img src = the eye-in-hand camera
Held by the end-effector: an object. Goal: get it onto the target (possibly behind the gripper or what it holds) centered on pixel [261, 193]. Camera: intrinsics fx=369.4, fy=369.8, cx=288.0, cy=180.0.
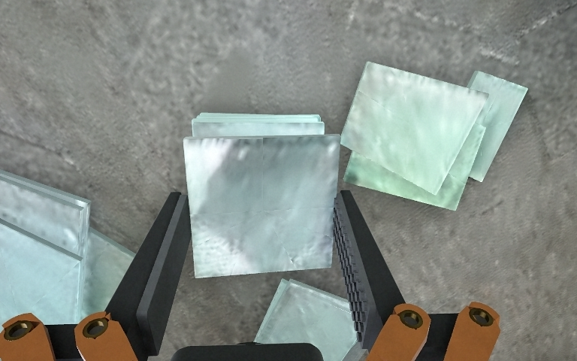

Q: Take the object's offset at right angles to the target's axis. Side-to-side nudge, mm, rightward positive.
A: -1 mm

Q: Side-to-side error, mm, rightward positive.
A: 1 mm

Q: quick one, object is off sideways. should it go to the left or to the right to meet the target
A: to the left

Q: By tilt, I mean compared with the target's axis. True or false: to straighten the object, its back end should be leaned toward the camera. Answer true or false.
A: true

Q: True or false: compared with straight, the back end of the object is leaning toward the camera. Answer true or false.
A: false

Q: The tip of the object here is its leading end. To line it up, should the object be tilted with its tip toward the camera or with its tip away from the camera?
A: Tilt it 3° with its tip away from the camera.
